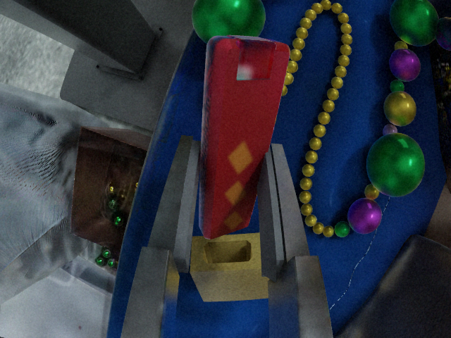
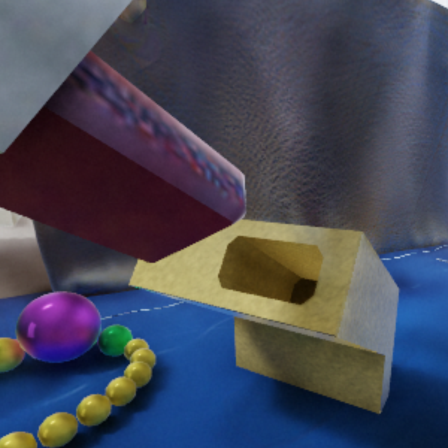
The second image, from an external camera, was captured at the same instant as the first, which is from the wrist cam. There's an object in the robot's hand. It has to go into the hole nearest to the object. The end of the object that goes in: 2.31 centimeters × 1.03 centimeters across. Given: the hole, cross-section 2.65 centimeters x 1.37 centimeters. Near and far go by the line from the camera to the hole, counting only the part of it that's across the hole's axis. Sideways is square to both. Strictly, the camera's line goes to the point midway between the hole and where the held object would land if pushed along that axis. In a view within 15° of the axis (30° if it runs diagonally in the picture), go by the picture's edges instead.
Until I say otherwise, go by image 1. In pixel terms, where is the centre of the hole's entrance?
(227, 251)
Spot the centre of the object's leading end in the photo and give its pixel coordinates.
(224, 227)
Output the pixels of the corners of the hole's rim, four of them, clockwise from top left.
(203, 242), (250, 239), (252, 261), (202, 263)
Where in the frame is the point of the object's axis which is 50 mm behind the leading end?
(238, 133)
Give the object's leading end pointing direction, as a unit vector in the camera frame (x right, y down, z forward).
[-0.10, 0.77, 0.63]
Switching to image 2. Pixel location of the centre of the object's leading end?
(201, 223)
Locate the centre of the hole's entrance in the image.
(267, 267)
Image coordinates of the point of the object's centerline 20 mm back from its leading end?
(77, 156)
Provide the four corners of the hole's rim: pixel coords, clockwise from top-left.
(231, 234), (326, 246), (310, 307), (214, 286)
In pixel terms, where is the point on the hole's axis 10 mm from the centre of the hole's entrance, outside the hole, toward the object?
(243, 253)
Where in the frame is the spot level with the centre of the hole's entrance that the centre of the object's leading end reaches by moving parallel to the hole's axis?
(268, 265)
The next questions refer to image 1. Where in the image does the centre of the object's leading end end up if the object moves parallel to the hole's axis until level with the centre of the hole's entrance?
(227, 252)
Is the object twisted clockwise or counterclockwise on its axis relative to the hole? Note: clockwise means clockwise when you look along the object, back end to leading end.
counterclockwise
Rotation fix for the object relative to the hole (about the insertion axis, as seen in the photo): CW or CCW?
CW
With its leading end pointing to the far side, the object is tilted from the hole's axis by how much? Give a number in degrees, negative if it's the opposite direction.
1
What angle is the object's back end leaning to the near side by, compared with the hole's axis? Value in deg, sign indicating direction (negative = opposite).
1
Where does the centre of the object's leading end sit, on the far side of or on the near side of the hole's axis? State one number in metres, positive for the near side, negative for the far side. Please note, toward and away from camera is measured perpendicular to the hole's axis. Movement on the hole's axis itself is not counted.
0.0006
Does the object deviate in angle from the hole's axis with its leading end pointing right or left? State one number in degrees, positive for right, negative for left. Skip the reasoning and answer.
-9
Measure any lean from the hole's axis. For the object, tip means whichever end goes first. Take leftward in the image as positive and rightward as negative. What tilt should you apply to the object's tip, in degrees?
-9°
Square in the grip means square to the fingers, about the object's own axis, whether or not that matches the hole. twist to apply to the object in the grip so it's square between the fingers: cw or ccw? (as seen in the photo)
cw
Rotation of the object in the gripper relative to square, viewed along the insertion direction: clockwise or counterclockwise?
Counterclockwise
